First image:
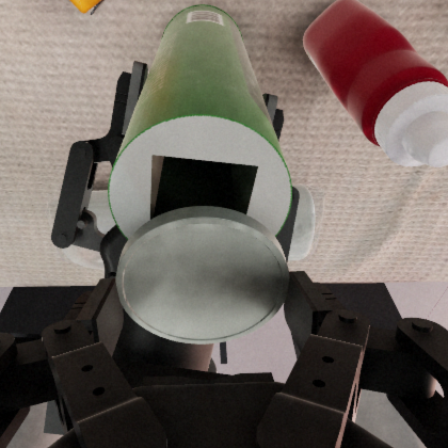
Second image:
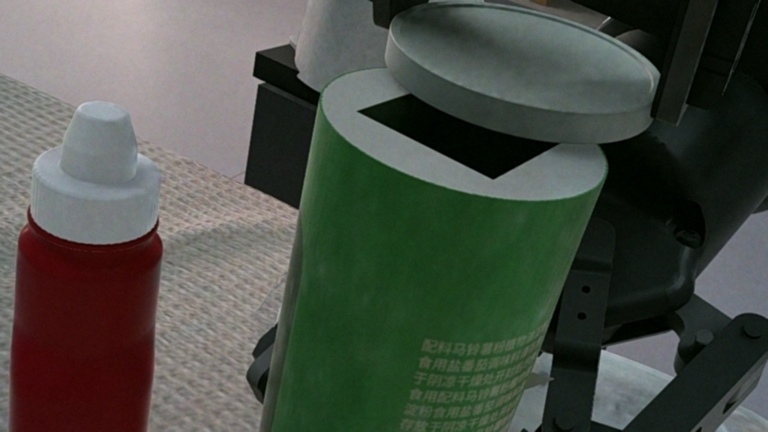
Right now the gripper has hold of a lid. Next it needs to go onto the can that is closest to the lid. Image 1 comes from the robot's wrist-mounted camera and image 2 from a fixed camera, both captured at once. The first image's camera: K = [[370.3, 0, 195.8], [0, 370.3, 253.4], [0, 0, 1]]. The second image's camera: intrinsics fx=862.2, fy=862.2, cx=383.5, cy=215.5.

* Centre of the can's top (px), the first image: [199, 205]
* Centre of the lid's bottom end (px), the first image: [202, 276]
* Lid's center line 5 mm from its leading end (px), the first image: [202, 285]
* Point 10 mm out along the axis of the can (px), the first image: [199, 222]
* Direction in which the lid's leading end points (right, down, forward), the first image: [0.00, -0.63, 0.78]
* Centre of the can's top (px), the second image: [465, 124]
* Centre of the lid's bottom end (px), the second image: [518, 79]
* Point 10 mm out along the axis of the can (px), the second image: [476, 82]
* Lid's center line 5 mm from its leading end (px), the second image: [523, 61]
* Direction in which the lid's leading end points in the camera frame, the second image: [-0.16, 0.84, 0.52]
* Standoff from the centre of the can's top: 2.9 mm
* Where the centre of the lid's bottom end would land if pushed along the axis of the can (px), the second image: [515, 89]
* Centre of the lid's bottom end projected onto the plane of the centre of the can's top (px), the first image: [202, 271]
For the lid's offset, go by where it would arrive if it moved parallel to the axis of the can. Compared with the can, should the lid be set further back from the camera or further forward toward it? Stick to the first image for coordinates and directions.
Further forward
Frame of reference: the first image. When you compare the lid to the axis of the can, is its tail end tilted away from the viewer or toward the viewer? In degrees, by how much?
Toward, 4°
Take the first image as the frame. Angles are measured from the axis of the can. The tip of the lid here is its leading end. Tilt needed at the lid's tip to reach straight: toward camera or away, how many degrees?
Toward, 4°
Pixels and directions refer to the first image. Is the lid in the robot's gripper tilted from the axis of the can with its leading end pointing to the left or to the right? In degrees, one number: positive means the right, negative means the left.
-1
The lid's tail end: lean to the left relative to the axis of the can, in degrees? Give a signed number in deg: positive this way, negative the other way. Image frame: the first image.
-1
